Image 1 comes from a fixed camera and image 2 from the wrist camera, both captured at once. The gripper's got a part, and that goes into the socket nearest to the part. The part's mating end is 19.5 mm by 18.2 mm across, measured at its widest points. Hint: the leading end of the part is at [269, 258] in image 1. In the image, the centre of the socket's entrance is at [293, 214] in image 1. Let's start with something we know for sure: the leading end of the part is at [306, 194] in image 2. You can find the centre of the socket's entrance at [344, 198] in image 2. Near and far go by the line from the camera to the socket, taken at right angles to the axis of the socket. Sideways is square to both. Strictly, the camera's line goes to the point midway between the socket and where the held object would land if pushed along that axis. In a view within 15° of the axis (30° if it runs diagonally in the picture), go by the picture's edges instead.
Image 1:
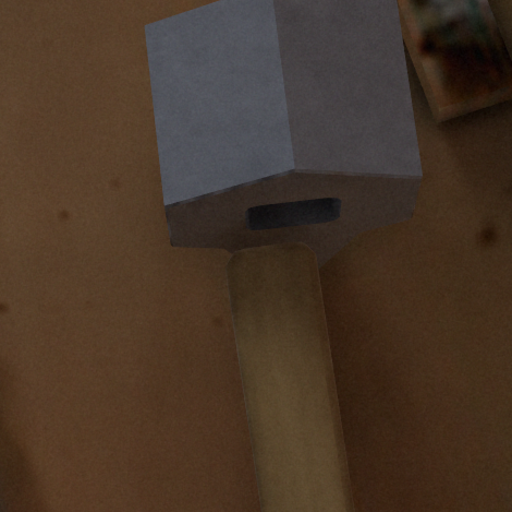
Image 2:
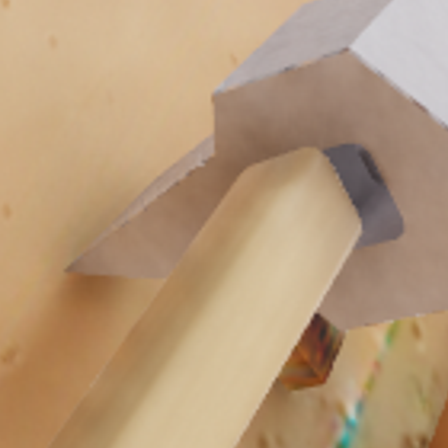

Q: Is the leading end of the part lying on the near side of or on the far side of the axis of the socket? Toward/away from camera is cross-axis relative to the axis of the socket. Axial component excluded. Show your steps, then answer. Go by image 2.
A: Image 2: leading end at [306, 194], socket at [344, 198]
Image 1: leading end at [269, 258], socket at [293, 214]
Let g be the gap along the axis, d the offset away from image 2's camera, and s the offset to the right in image 2
s ≈ -5.8 mm
In image 2 it looks 3.7 mm out along the axis: 0.64 g + 0.77 d + 0.01 s = 3.7
In image 1 it looks 8.7 mm out along the axis: 0.96 g + 0.24 d - 0.12 s = 8.7
Solving: g = 9.0 mm, d = -2.6 mm
Final answer: near side

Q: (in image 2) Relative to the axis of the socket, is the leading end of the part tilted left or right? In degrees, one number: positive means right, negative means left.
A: -4

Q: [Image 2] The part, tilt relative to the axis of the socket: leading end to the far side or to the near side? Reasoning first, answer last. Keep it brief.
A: Leading end at [306, 194]
50 mm back along its center line: [204, 351]
If it were straight, that would be at [172, 352]
The difference has a component of 19.9 px to the near side
At about 4.35 px/mm, that's 19.9 / 4.35 = 4.6 mm
Its tail end leans asin(4.6 / 50) = 5° that way, so its leading end points to the far side
Final answer: far side

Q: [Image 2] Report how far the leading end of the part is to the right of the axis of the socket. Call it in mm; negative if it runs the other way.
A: -5.8
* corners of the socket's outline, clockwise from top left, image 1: [245, 207], [342, 195], [339, 220], [245, 231]
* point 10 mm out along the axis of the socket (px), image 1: [298, 258]
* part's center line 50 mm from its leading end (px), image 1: [303, 482]
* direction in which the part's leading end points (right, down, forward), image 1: [-0.14, -0.91, 0.39]
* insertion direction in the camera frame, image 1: [-0.12, -0.95, 0.28]
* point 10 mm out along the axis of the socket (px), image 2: [321, 226]
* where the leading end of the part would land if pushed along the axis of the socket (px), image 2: [326, 170]
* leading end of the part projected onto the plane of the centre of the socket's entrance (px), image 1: [264, 218]

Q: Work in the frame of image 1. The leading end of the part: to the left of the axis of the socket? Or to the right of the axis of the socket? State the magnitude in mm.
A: left, 6.3 mm

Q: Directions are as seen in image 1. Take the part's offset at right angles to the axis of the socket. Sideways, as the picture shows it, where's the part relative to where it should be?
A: Too far left
